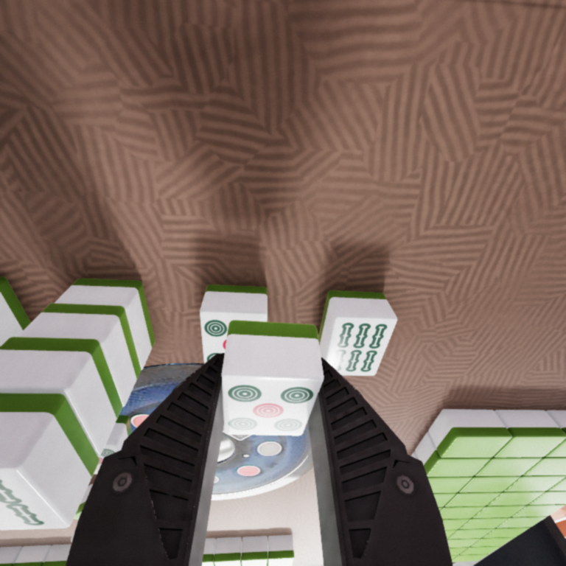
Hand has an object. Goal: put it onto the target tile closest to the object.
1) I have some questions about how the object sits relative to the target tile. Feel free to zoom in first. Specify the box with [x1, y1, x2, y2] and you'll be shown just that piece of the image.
[150, 190, 390, 430]
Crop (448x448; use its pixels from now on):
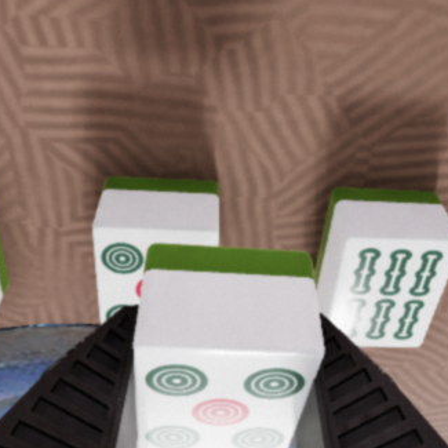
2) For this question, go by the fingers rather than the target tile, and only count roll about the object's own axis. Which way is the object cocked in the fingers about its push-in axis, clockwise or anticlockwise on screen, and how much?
clockwise, 2°
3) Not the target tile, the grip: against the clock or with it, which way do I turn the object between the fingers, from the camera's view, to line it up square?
against
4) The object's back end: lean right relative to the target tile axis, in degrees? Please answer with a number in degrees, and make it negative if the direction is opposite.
-1
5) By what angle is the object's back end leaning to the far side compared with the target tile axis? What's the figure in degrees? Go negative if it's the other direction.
7
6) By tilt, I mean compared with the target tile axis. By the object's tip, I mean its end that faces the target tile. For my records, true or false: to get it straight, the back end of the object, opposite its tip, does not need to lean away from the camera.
True
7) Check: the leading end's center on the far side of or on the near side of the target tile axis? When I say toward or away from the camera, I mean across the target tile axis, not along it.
Near side
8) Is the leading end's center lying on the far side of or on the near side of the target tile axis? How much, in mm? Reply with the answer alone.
Near side, 21.2 mm
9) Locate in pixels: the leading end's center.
(221, 311)
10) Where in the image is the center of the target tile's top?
(156, 290)
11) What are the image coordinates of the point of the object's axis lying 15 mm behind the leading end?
(220, 368)
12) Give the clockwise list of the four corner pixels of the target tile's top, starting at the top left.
(90, 224), (220, 229), (210, 345), (100, 343)
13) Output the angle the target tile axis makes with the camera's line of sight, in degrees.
46°
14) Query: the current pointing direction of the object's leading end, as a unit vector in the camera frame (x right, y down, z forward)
[-0.03, -0.66, 0.76]
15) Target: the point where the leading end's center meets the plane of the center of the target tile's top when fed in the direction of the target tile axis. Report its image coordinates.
(220, 240)
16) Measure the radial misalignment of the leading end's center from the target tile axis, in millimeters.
27.8 mm
